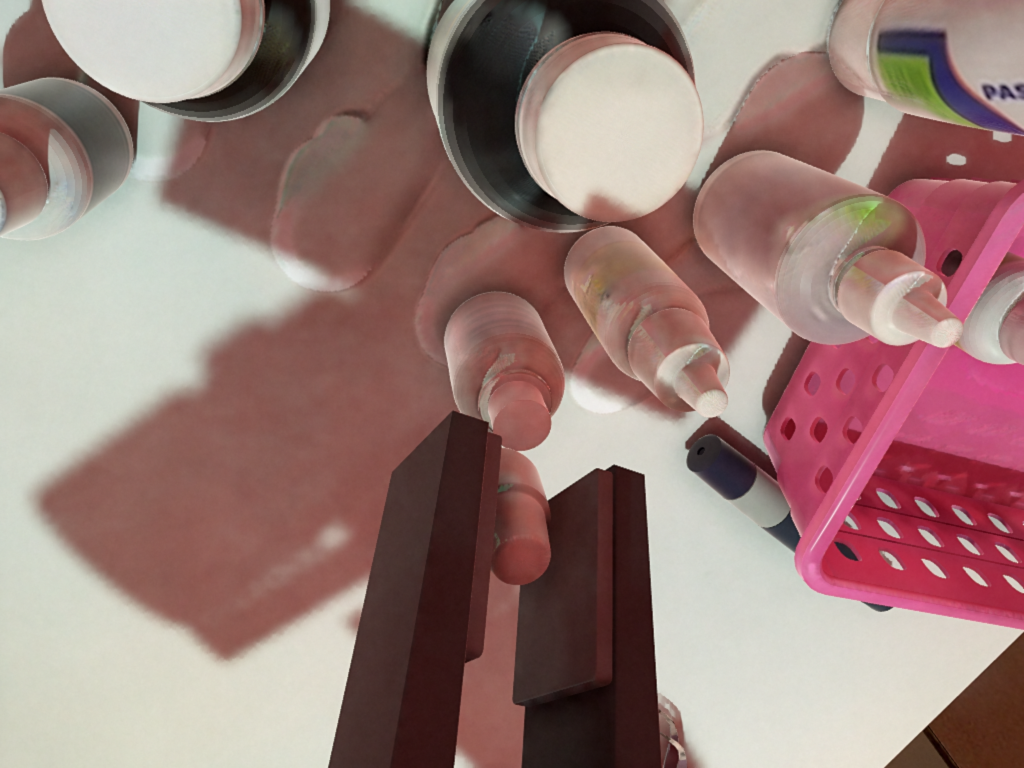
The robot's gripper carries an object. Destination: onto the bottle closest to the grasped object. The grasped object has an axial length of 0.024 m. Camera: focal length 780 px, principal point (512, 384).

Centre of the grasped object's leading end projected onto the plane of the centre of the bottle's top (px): (472, 404)
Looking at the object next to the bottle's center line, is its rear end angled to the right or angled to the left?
Right
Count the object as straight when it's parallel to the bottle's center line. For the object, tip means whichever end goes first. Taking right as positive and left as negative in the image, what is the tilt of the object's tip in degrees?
-6°
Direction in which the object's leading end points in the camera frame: [-0.24, -0.37, 0.90]
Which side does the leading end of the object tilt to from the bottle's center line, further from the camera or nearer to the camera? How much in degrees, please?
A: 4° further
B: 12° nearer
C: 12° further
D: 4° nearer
A
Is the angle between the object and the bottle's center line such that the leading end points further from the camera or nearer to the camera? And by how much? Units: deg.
Further, 4°
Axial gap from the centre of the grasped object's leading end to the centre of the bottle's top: 35.5 mm
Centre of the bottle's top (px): (522, 426)
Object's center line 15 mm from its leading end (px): (509, 532)
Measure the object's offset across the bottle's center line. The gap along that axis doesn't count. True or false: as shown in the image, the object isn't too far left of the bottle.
False
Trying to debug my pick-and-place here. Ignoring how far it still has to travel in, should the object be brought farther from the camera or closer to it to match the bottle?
Farther
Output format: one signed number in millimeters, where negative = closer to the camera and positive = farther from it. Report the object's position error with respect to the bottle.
-9.3
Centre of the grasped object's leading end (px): (491, 491)
